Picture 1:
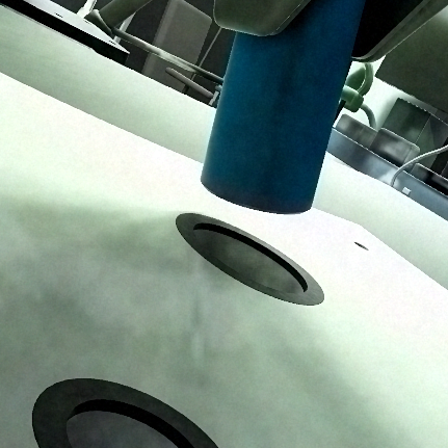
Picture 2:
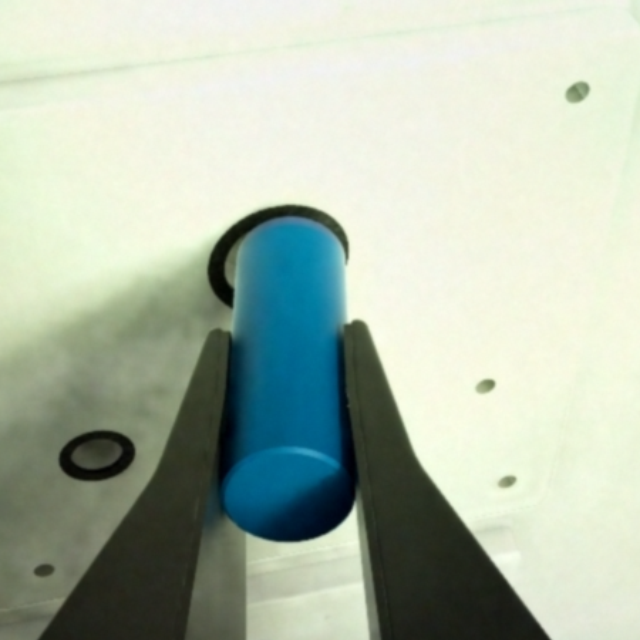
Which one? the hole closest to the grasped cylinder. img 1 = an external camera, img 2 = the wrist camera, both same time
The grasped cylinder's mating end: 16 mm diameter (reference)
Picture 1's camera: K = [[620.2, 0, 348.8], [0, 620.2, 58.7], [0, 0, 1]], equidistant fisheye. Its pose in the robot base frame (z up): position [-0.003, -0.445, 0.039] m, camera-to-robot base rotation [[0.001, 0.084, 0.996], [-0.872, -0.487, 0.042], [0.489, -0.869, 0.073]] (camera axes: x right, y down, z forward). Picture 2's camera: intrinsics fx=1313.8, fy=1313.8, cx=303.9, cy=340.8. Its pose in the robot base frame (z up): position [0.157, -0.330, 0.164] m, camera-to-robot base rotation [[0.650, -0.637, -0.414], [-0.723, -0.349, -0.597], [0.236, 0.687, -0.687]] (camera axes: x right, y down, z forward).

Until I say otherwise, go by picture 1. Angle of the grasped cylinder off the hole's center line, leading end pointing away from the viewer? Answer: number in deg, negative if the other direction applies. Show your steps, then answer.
If it were straight, the grasped cylinder would be seen about 79° from end-on
It's seen about 76° from end-on
Its back end leans 79 - 76 = 3° toward the viewer, so its leading end points away from the viewer
Answer: 3

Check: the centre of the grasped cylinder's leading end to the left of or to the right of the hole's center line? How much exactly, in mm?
left, 3.6 mm

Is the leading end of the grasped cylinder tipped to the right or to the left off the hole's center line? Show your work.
Leading end at (254, 195)
20 mm back along its center line: (291, 56)
If it were straight, that would be at (325, 70)
The difference has a component of 36.1 px to the left
At about 7.28 px/mm, that's 36.1 / 7.28 = 5.0 mm
Its back end leans asin(5.0 / 20) = 14° that way, so its leading end points to the right
Answer: right

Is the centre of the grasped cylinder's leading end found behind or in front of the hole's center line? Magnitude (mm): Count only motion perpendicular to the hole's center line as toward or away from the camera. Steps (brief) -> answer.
Picture 1: leading end at (254, 195), hole at (251, 257)
Picture 2: leading end at (291, 260), hole at (279, 262)
Let g be the gap along the axis, d the offset away from picture 1's camera, and s the offset to the right in picture 1
s ≈ -3.6 mm
In picture 1 it looks 7.8 mm out along the axis: 0.96 g + 0.28 d + 0.01 s = 7.8
In picture 2 it looks 1.8 mm across the axis (right is positive): 0.8 d + 0.61 s = 1.8
Solving: g = 6.7 mm, d = 5.0 mm
Answer: behind, 5.0 mm
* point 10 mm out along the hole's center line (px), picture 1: (286, 193)
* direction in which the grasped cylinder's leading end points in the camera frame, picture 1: [-0.26, 0.97, -0.01]
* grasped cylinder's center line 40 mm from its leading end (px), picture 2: (289, 446)
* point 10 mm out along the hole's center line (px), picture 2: (294, 306)
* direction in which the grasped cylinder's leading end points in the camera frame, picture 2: [0.00, -0.63, 0.78]
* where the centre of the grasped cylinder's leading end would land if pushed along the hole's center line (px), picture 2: (281, 231)
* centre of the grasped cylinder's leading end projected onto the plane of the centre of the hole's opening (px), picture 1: (232, 235)

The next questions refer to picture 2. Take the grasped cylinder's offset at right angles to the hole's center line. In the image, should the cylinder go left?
Yes

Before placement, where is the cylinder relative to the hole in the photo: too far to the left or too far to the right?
It's too far to the right.
